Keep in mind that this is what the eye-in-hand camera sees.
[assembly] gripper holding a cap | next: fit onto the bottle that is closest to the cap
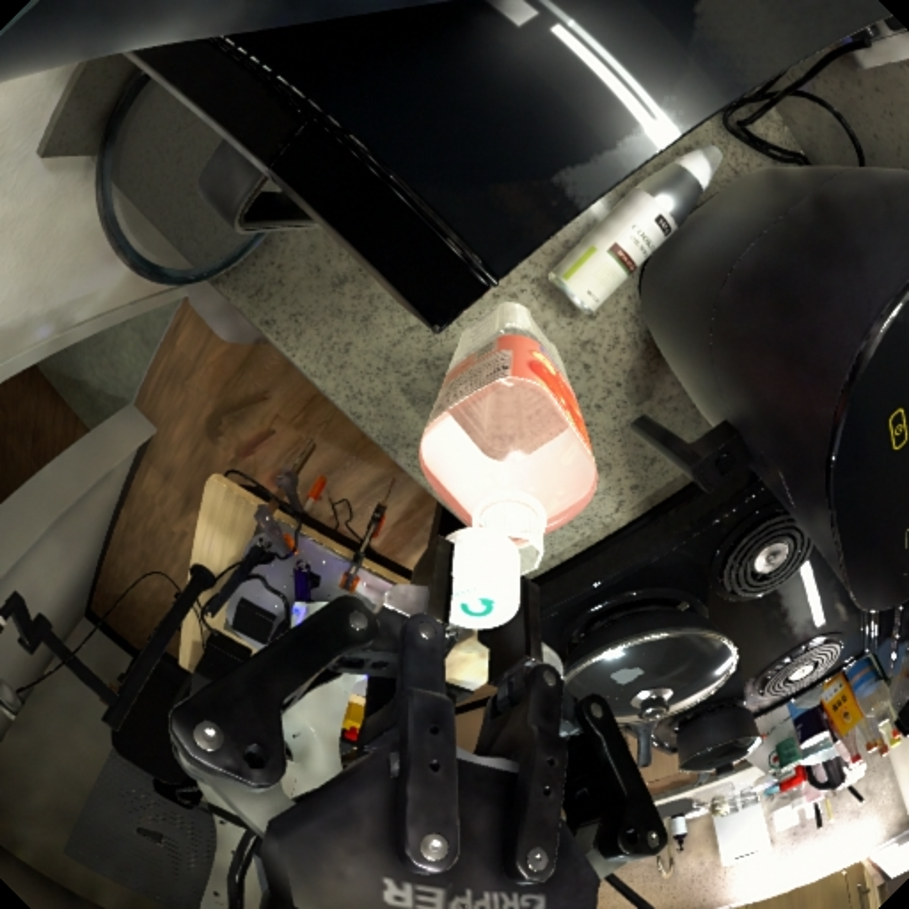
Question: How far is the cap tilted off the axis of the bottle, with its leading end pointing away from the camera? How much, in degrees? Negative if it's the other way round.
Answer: 1
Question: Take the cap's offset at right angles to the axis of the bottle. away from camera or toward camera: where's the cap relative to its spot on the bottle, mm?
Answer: toward camera, 4 mm
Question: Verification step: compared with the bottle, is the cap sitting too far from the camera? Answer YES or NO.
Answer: NO
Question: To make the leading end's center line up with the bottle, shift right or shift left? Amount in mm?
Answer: right, 13 mm
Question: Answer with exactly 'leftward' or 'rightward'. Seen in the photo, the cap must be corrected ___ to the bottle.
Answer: rightward
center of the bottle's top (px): [511, 556]
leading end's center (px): [478, 558]
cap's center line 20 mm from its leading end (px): [475, 597]
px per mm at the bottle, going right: 2.6
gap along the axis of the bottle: 6 mm
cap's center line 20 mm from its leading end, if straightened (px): [475, 598]
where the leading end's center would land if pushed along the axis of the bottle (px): [479, 548]
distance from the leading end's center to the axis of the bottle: 13 mm
